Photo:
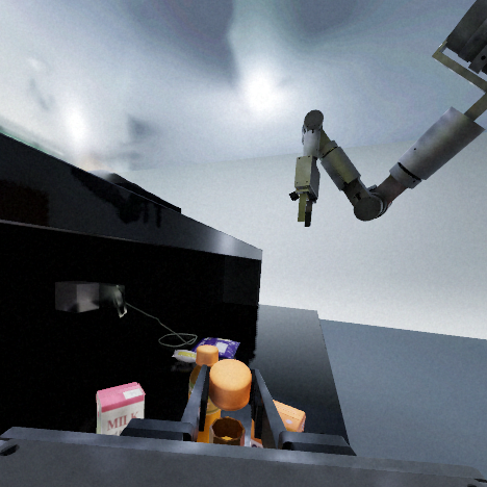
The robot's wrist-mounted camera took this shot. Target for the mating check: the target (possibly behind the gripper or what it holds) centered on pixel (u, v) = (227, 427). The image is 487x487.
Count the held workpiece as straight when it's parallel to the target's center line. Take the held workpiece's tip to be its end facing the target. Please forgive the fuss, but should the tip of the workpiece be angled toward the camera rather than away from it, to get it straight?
Yes

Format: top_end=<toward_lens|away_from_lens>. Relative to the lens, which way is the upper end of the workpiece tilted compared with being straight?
top_end=toward_lens

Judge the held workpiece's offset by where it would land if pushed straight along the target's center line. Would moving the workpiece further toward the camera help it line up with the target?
Yes
